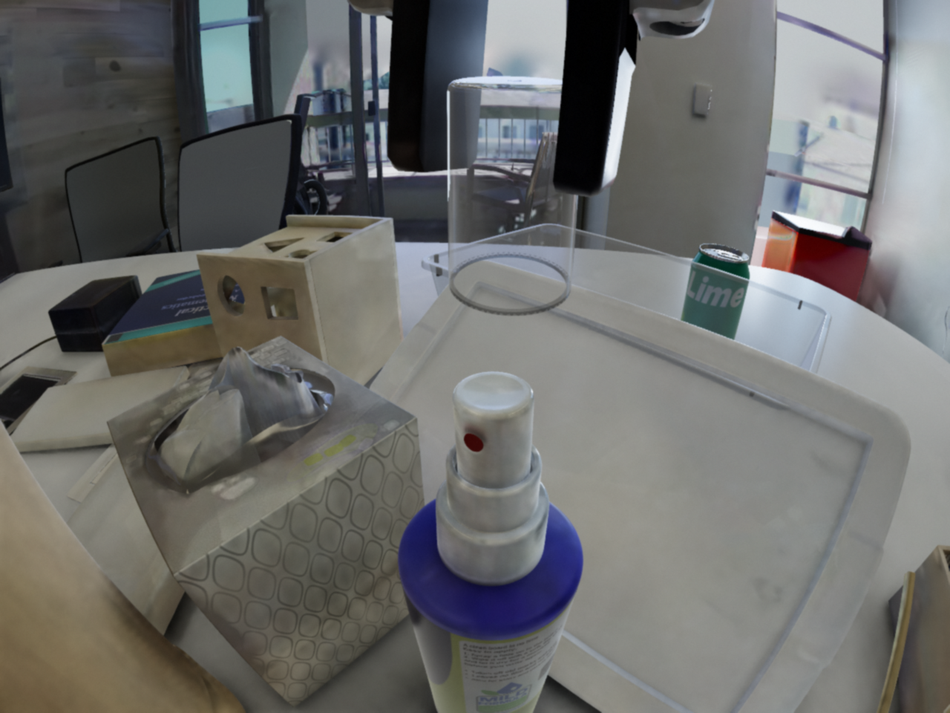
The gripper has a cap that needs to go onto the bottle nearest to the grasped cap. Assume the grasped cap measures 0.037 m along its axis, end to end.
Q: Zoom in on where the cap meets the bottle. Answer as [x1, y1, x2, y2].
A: [180, 70, 700, 590]
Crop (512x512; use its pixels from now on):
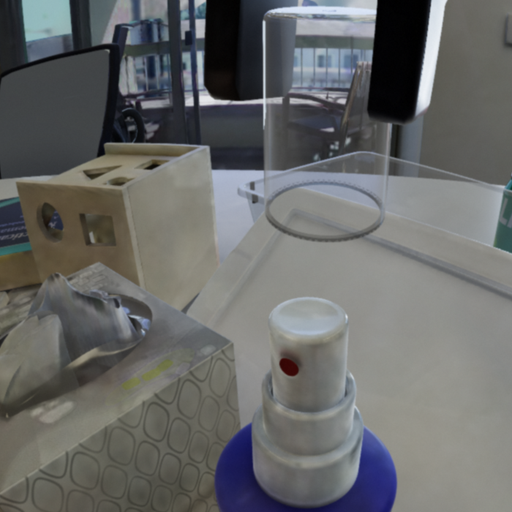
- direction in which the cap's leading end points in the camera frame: [0.01, 0.78, 0.62]
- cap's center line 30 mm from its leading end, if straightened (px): (327, 49)
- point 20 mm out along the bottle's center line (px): (309, 222)
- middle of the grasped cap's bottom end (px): (325, 209)
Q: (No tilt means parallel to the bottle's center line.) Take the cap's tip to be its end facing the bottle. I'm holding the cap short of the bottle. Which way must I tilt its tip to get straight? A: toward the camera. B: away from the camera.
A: A
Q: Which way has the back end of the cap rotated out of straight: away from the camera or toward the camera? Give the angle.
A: Toward the camera, 8°
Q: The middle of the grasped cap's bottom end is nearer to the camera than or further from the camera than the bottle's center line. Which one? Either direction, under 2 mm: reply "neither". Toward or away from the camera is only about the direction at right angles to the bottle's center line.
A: further
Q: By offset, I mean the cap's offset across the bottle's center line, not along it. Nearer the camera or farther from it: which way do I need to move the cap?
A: Nearer the camera.
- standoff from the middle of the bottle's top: 19.8 mm
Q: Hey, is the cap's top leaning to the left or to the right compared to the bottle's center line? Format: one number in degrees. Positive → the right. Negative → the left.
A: 0
